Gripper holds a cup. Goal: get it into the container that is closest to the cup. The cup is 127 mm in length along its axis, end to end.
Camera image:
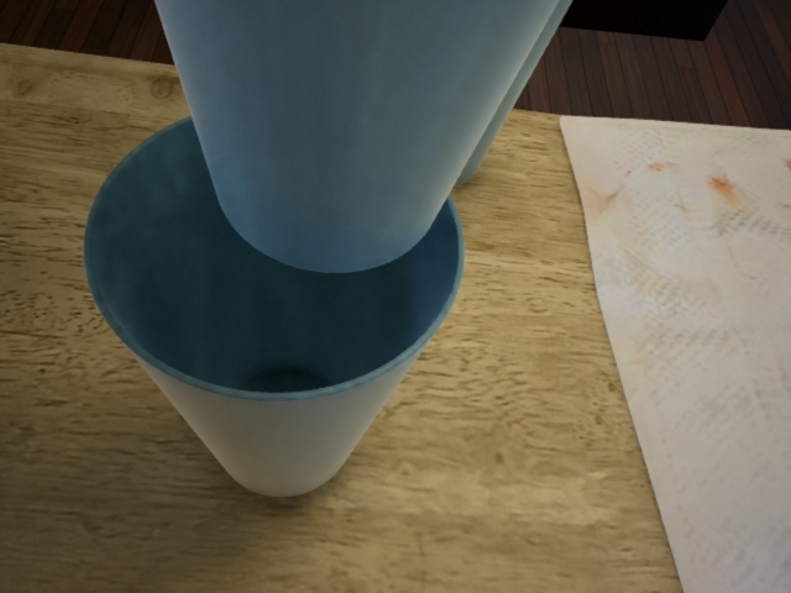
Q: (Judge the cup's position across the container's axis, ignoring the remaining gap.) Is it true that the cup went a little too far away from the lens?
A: Yes

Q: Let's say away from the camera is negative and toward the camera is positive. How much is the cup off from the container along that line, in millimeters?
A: -10.5 mm

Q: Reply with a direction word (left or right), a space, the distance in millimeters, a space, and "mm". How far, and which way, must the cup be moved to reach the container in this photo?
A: left 10.9 mm

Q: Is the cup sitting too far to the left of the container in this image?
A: No

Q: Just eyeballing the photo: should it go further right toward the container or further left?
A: It should go further left.
